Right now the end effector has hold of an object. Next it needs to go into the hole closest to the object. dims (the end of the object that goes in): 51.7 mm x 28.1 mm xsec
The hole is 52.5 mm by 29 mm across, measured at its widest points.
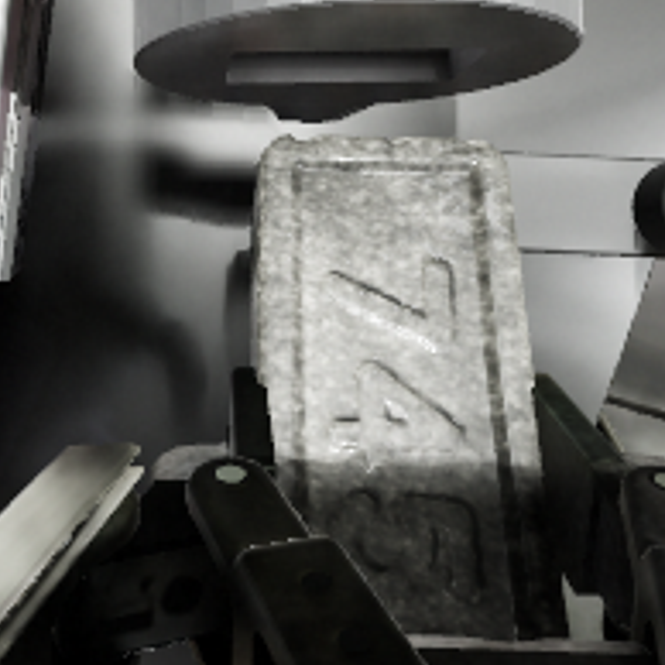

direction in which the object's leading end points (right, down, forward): [0.02, -0.91, 0.42]

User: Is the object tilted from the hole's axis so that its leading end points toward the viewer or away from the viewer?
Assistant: away

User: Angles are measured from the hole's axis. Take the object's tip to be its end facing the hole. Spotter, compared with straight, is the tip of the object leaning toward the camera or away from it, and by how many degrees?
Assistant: Away from the camera, 21°
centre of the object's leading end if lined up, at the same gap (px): x=351, y=158
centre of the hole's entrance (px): x=348, y=67

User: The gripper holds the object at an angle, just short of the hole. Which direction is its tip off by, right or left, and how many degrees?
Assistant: Left, 2 degrees
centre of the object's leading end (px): x=369, y=161
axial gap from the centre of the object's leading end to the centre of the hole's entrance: 19.7 mm

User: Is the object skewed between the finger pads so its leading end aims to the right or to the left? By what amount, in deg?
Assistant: 0 deg
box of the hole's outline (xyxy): [225, 48, 493, 83]
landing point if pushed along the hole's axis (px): x=367, y=72
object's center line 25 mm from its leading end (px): x=376, y=267

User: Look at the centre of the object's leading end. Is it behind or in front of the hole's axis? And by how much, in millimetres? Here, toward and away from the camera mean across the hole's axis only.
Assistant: Can't tell exactly from this view: somewhere between 1.0 mm in front and 13.0 mm behind. I'd look again from closer, or from another side.
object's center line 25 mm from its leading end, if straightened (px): x=372, y=275

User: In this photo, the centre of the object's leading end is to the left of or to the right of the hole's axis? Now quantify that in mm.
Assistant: 3.9 mm right

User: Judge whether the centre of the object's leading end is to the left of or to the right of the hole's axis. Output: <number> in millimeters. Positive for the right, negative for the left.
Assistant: 3.9
